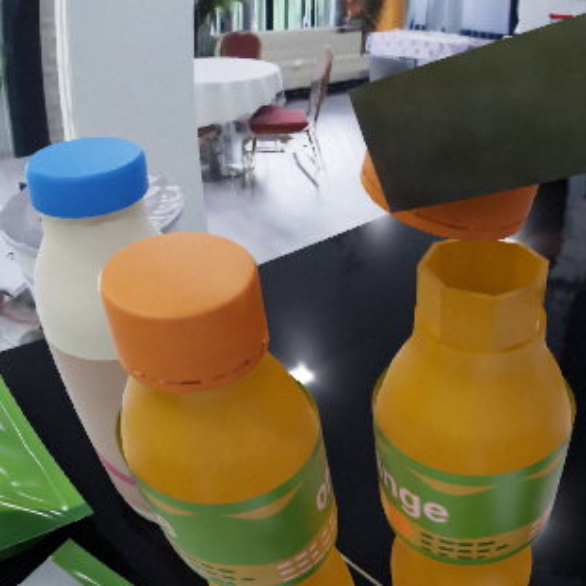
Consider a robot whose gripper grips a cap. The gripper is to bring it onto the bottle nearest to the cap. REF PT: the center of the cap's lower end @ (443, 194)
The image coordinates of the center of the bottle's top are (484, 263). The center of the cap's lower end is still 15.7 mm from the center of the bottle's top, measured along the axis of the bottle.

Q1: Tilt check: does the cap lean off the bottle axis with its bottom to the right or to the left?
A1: left
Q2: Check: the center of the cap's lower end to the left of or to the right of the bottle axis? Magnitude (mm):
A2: left, 8.8 mm
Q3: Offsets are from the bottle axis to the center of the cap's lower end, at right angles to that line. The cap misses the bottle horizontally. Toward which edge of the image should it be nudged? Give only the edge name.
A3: right
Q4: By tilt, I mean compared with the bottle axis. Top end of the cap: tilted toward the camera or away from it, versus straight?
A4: Toward
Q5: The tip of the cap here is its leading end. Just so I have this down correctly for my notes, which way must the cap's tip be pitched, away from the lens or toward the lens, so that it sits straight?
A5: Toward
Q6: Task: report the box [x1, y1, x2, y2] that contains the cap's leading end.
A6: [359, 154, 524, 244]
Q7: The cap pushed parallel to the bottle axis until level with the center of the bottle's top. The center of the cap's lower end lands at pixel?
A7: (440, 265)
